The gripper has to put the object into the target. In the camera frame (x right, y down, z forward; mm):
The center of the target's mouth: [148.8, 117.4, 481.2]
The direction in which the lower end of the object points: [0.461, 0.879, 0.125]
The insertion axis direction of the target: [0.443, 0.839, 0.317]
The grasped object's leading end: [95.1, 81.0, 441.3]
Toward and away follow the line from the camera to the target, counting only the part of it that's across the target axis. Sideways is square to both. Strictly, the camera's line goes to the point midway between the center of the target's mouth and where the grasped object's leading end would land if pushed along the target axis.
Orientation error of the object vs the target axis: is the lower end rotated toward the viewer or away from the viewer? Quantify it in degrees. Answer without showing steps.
toward, 11 degrees
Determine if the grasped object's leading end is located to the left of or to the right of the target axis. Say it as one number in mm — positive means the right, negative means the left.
-27.1
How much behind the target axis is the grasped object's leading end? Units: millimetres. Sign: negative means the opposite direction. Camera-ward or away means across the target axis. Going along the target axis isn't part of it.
-24.2
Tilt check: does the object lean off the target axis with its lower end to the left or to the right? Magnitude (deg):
right, 2 degrees
